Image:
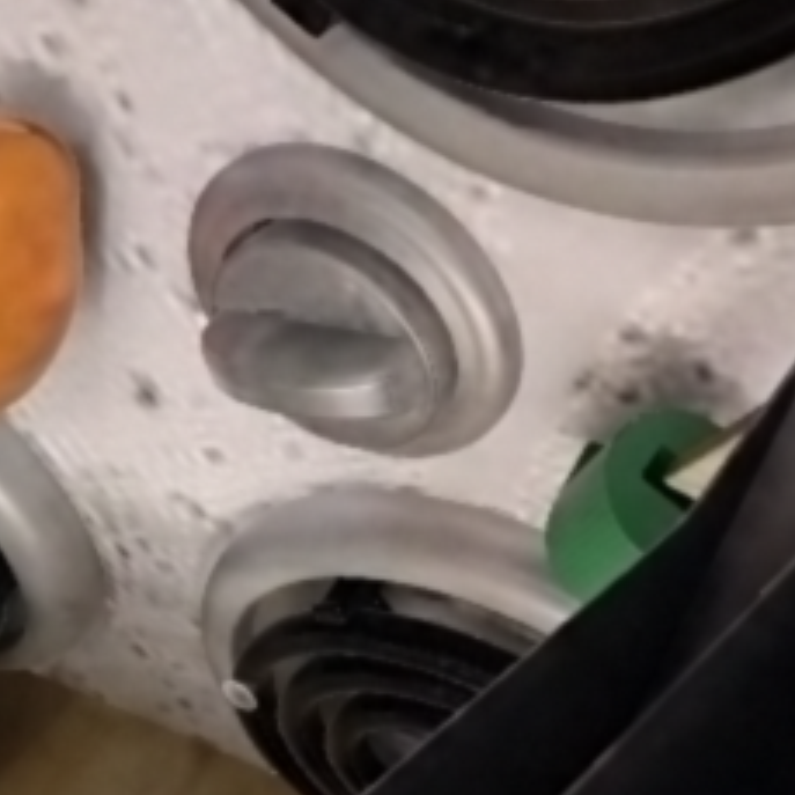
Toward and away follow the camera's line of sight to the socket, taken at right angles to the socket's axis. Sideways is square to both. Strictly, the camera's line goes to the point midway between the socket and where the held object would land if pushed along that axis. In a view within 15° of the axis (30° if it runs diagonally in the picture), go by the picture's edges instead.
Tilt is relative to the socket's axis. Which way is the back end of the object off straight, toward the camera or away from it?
Toward the camera, by 8°.

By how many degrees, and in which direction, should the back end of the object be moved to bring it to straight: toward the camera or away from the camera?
8°, away from the camera

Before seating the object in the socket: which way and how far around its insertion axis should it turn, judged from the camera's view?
clockwise 10°
